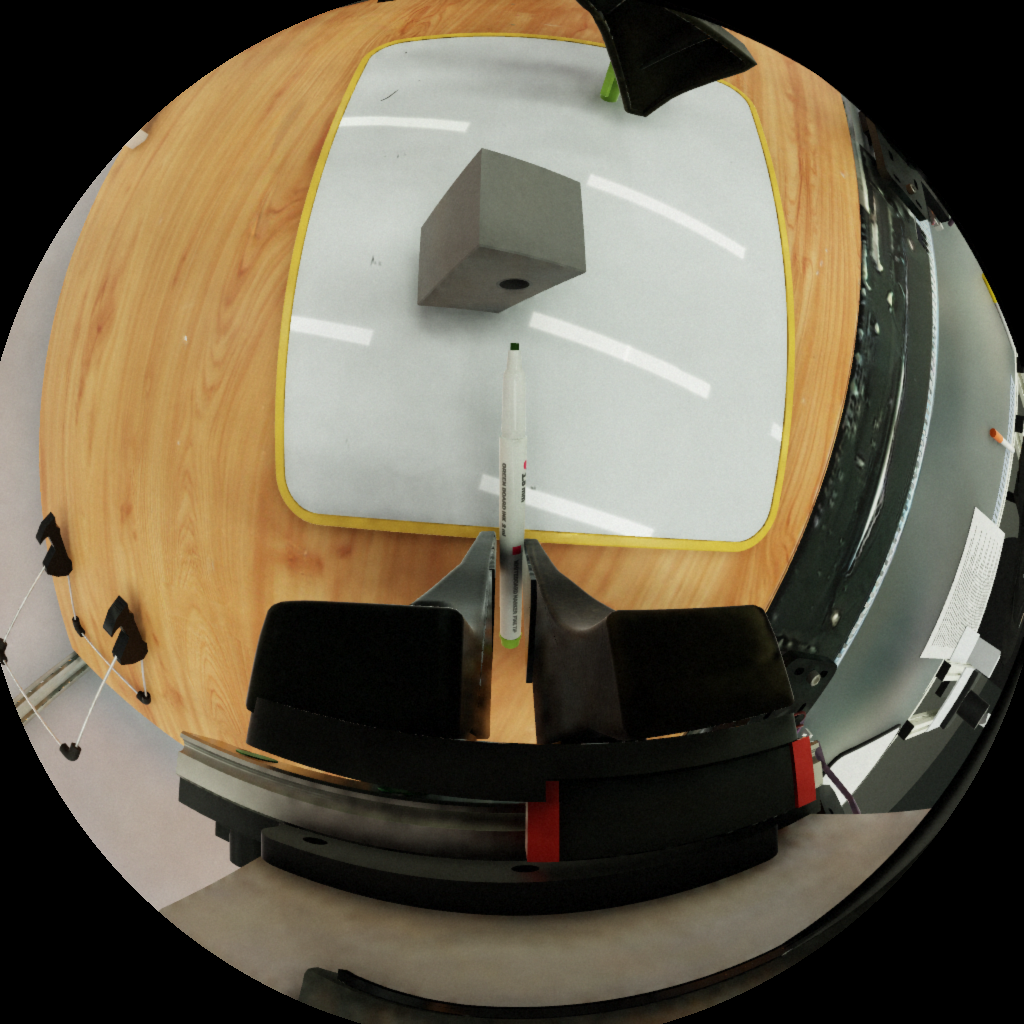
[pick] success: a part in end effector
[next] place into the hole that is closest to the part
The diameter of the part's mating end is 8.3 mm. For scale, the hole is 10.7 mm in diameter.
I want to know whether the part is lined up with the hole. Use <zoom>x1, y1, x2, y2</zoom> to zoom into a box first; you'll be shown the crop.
<zoom>410, 210, 620, 420</zoom>
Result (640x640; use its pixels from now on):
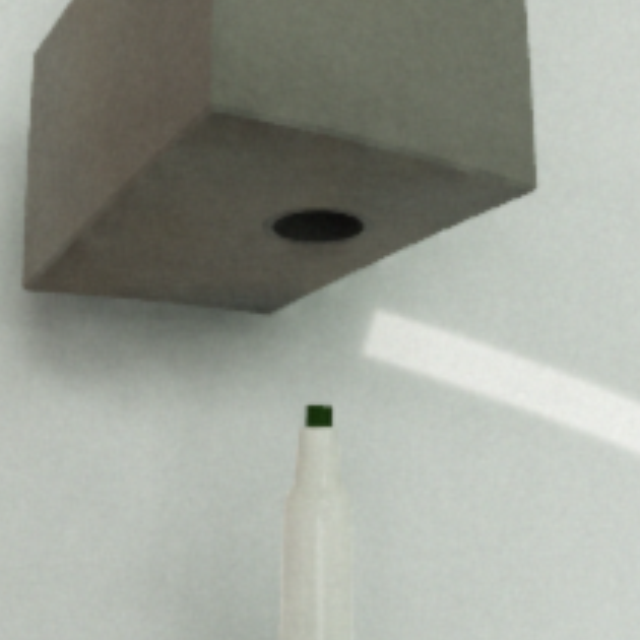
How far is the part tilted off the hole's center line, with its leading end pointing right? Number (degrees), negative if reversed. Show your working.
Leading end at [319, 405]
20 mm back along its center line: [316, 581]
If it were straight, that would be at [320, 583]
The difference has a component of 3.5 px left
At about 9.02 px/mm, that's 3.5 / 9.02 = 0.4 mm
Its back end leans asin(0.4 / 20) = 1° that way, so its leading end points right
Answer: 1
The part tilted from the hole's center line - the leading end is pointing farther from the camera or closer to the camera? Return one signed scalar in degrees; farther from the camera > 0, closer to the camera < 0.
-11
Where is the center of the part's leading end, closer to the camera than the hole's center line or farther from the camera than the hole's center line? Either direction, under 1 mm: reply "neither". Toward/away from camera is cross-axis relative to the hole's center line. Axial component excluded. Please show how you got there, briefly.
Leading end at [319, 405], hole at [318, 227]
Gap along the axis ≈ 24.0 mm
Pushed straight in, it lands at [318, 208]
Its miss has a component of 19.0 px closer to the camera
Scale that way ≈ 3.01 px/mm
Offset = 19.0 / 3.01 = 6.3 mm
Answer: closer
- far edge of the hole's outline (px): [318, 242]
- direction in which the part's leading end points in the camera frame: [0.01, -0.91, -0.43]
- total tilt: 11°
